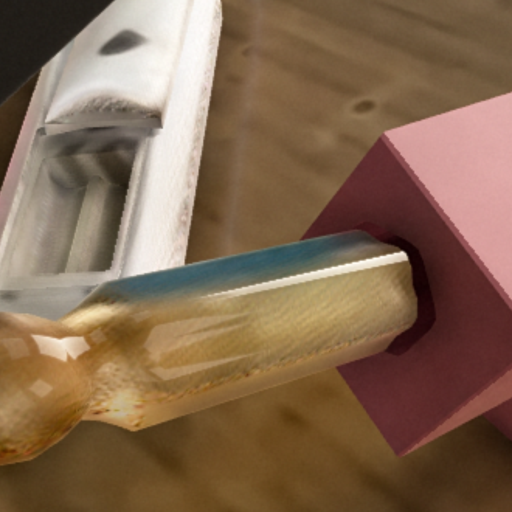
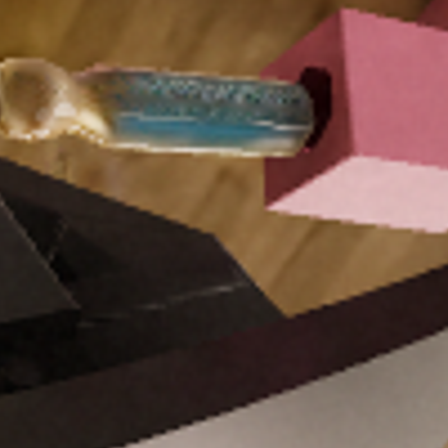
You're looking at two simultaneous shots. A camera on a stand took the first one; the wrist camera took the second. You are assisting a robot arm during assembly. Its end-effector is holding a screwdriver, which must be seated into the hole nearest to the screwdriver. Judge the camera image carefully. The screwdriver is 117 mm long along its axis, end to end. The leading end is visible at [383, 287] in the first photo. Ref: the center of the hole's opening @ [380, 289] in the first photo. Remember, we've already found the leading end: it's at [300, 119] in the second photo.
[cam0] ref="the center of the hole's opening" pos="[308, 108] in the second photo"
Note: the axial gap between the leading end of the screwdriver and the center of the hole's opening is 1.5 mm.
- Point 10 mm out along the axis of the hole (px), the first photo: [317, 315]
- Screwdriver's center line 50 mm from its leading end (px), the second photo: [31, 99]
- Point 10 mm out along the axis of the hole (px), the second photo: [258, 98]
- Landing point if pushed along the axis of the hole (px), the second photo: [307, 120]
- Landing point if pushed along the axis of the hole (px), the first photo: [392, 283]
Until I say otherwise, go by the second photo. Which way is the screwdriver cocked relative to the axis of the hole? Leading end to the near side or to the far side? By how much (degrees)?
Far side, 6°
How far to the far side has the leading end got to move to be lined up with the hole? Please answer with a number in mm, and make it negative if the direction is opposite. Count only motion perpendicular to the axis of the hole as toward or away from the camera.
0.4
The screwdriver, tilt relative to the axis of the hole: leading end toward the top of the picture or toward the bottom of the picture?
Up
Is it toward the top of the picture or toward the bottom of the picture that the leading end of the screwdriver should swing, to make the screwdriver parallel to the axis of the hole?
Down
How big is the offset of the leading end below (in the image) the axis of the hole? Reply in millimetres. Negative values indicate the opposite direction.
2.1
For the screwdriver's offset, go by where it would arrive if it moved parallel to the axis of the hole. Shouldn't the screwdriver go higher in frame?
Yes
